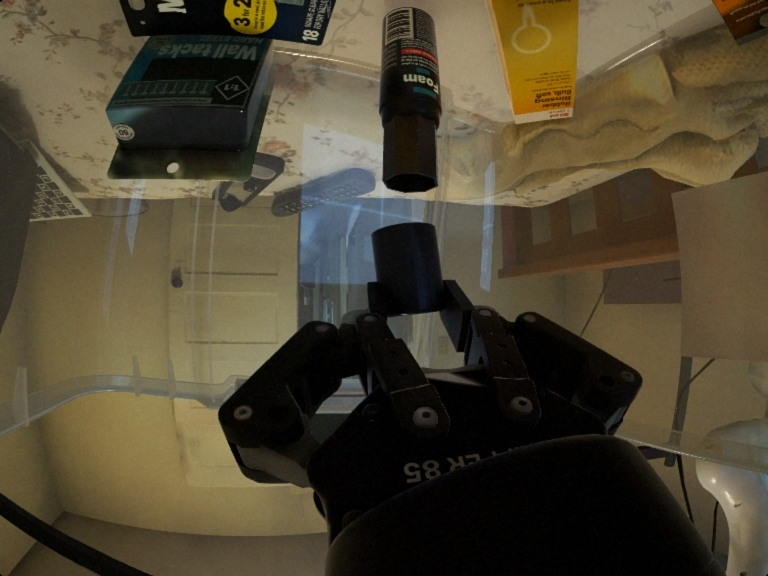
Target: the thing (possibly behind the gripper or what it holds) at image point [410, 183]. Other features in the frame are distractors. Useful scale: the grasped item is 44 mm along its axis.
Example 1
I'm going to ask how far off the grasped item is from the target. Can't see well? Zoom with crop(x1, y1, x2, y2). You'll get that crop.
crop(310, 160, 530, 380)
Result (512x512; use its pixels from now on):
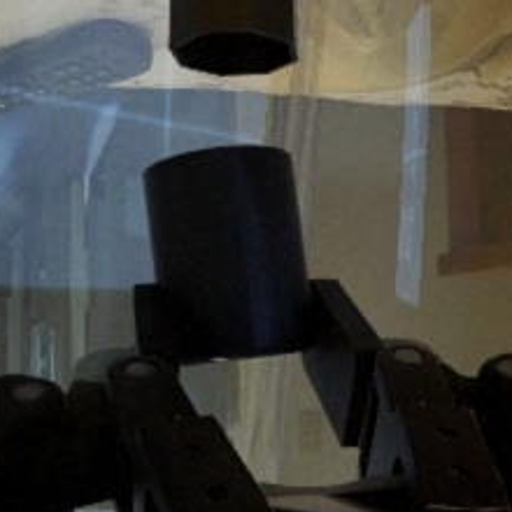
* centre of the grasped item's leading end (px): (216, 167)
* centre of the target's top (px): (234, 54)
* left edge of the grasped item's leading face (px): (142, 176)
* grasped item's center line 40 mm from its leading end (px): (239, 341)
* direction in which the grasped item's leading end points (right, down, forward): [-0.12, -0.99, 0.08]
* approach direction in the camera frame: [0.02, -1.00, 0.06]
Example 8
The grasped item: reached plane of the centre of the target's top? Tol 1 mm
no
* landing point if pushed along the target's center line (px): (217, 76)
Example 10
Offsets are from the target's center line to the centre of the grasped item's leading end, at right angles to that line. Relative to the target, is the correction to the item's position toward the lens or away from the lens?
Toward the lens
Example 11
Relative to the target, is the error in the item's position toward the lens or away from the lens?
Away from the lens
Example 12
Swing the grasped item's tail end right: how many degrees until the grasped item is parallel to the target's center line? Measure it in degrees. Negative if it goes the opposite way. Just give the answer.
-8
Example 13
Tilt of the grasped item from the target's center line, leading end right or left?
left
